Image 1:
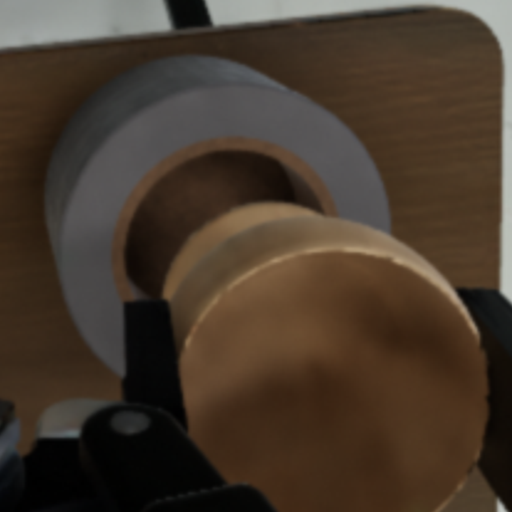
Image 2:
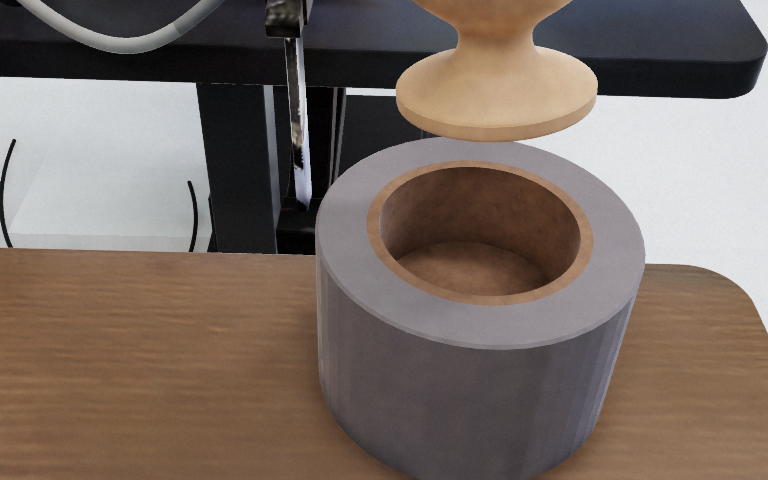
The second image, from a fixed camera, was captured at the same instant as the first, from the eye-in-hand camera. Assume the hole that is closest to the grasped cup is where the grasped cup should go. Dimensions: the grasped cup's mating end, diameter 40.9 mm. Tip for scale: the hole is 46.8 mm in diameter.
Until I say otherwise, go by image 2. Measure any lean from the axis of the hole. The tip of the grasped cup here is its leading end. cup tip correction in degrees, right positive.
-7
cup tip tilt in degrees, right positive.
7
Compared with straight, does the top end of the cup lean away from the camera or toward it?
away
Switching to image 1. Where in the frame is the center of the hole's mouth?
[227, 251]
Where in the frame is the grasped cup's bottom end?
[267, 305]
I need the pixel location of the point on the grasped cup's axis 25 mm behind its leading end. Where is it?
[289, 340]
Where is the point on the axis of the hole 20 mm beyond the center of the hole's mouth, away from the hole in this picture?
[249, 280]
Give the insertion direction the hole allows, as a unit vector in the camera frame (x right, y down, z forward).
[-0.10, -0.26, 0.96]
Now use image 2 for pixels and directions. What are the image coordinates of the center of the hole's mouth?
[479, 225]
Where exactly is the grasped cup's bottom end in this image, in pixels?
[495, 98]
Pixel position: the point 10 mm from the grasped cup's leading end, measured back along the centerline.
[495, 52]
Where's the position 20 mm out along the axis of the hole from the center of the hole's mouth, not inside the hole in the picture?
[488, 155]
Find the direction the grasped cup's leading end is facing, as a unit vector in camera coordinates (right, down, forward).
[0.07, 0.83, 0.55]
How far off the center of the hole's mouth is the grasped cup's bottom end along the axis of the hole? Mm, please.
34.3 mm
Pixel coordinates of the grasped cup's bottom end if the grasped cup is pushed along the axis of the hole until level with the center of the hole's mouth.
[478, 226]
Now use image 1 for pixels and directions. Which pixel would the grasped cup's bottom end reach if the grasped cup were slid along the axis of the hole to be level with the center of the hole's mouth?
[226, 252]
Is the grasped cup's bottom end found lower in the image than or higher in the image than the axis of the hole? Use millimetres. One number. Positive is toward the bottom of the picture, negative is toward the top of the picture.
+0.1
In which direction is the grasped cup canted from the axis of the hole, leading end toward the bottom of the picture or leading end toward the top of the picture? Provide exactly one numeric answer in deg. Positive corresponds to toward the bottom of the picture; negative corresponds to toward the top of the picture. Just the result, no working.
+7
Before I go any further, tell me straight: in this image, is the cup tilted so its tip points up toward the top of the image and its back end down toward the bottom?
No
